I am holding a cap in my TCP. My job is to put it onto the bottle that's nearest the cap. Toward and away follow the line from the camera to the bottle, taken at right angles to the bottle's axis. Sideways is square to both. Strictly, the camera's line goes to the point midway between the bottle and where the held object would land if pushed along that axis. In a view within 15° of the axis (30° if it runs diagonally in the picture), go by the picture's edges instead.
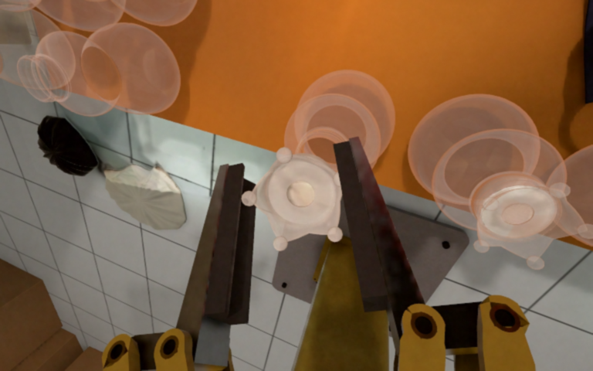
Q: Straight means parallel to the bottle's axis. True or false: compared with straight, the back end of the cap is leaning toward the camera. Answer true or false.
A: true
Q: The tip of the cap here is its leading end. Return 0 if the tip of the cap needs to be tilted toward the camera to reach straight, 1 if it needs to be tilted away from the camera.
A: 0
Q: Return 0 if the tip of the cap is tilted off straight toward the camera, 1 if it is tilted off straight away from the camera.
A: 1
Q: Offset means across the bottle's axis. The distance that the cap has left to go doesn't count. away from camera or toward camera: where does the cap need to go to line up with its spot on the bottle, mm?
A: toward camera, 4.6 mm
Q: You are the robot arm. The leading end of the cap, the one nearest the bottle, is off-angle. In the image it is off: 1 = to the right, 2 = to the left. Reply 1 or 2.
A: 2
